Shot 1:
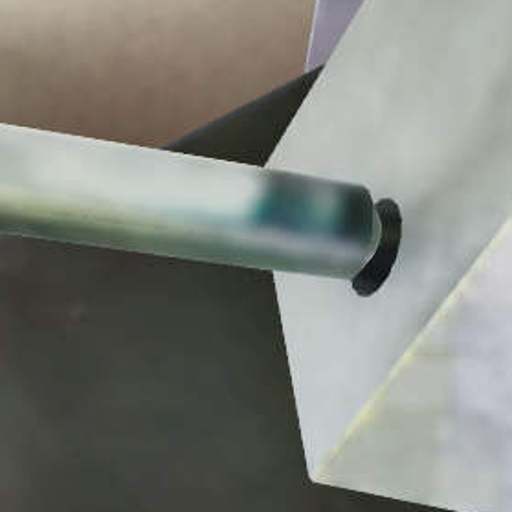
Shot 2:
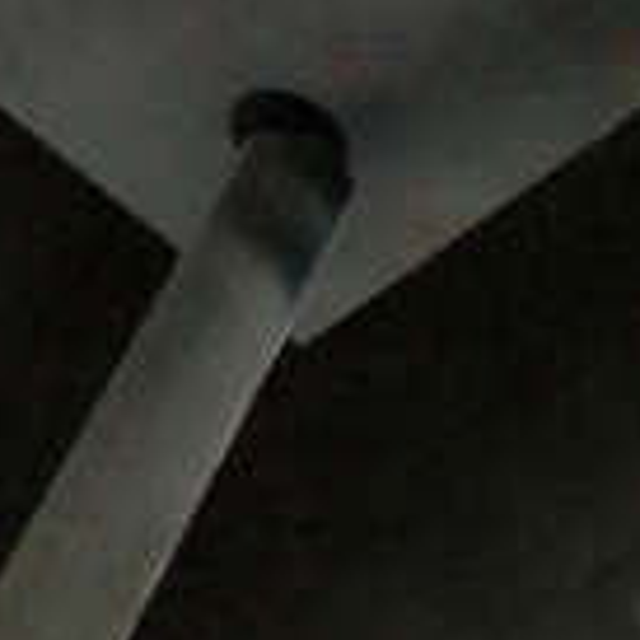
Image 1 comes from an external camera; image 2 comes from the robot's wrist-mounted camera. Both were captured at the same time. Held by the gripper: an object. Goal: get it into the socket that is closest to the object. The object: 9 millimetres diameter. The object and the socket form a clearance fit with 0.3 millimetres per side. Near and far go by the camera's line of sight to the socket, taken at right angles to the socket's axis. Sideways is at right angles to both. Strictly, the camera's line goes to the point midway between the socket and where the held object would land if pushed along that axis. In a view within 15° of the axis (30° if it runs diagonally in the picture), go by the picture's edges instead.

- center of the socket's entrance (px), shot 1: (374, 247)
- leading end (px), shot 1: (372, 235)
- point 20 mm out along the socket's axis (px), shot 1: (184, 193)
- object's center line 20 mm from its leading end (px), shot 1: (168, 204)
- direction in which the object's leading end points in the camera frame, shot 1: [0.93, 0.09, 0.36]
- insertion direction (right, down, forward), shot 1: [0.89, 0.19, 0.42]
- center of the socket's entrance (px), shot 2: (288, 138)
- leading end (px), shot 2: (310, 153)
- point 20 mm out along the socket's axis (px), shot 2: (183, 329)
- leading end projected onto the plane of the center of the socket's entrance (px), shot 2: (319, 136)
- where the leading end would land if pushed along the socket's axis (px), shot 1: (389, 240)

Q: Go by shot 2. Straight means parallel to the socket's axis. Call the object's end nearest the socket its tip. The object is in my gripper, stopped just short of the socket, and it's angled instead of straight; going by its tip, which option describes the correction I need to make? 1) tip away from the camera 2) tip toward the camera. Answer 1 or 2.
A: 1

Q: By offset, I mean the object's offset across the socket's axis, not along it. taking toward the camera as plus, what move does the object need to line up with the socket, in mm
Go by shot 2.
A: -1.9 mm

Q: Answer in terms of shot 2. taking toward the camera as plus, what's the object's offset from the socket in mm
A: +1.9 mm

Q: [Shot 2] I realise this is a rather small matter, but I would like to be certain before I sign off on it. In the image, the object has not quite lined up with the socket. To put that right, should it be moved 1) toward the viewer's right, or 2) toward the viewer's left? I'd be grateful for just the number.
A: 2

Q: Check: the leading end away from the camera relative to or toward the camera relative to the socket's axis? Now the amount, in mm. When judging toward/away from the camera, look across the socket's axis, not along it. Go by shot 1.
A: 2.5 mm toward

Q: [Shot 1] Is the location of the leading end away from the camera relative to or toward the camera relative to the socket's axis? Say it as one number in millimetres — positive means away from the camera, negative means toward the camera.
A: -2.5
